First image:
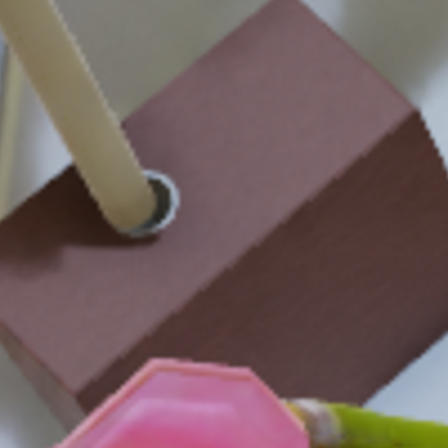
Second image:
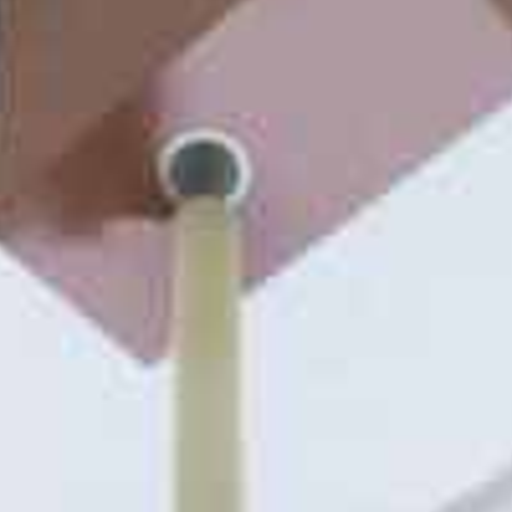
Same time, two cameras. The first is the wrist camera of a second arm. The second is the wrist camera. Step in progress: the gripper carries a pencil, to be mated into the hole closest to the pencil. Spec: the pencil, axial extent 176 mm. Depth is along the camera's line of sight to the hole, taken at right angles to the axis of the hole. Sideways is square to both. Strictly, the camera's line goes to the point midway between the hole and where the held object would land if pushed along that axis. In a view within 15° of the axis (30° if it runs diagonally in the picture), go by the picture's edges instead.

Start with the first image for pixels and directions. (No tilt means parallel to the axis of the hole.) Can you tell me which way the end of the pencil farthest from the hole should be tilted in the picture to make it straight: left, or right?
Left
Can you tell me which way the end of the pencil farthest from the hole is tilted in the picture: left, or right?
Right
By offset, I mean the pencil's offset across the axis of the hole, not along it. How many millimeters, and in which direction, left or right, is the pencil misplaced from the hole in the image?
1.5 mm, left
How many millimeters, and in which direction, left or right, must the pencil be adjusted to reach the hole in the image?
1.5 mm, right
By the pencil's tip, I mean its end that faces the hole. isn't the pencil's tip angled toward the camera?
yes
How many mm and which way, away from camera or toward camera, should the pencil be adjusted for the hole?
2.9 mm away from the camera.
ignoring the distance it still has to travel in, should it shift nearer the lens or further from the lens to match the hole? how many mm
further from the lens, 2.9 mm
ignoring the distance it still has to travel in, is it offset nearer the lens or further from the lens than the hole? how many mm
nearer the lens, 2.9 mm
